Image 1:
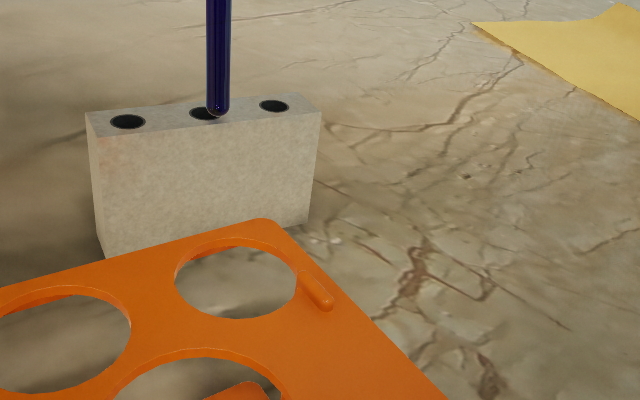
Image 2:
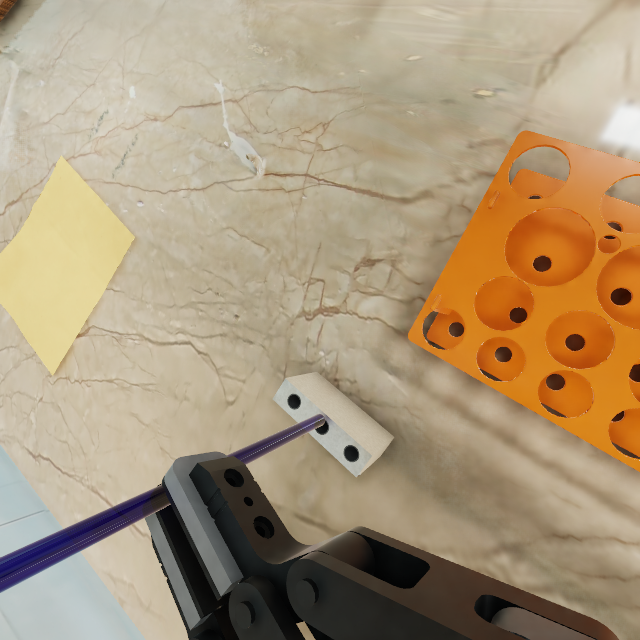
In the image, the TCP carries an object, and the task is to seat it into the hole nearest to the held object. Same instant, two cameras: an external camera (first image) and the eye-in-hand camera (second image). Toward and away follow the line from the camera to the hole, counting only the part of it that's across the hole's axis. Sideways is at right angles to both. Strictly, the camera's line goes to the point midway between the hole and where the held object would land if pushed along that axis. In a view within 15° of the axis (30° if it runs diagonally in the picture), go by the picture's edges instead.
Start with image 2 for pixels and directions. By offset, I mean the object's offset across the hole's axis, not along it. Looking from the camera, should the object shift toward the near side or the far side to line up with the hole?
Far side
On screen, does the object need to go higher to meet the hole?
No
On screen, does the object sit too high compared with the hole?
Yes
